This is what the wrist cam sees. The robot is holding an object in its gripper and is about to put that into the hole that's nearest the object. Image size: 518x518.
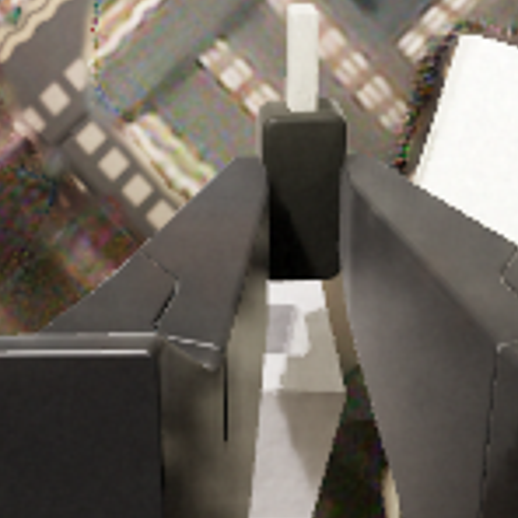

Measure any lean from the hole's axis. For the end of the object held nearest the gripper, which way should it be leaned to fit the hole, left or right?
right
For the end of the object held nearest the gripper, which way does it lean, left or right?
left
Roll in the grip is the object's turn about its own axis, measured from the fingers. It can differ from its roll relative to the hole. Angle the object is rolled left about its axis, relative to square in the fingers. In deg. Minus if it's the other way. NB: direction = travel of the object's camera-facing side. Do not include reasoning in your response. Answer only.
-4
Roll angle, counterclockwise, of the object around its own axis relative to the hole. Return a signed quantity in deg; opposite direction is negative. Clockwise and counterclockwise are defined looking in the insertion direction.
0
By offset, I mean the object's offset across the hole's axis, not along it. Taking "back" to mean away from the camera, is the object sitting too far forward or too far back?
too far forward
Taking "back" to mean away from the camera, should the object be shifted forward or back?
back
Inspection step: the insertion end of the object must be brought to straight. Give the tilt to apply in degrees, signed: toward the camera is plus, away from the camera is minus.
-7°
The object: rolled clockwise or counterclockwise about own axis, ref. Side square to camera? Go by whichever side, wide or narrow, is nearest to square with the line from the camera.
counterclockwise
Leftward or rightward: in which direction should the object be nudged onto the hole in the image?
Leftward
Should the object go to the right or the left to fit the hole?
It should go to the left.
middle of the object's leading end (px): (298, 269)
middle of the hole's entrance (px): (262, 327)
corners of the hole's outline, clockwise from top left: (215, 300), (301, 305), (311, 355), (219, 352)
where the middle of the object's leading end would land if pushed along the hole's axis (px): (274, 376)
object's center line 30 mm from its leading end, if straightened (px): (341, 80)
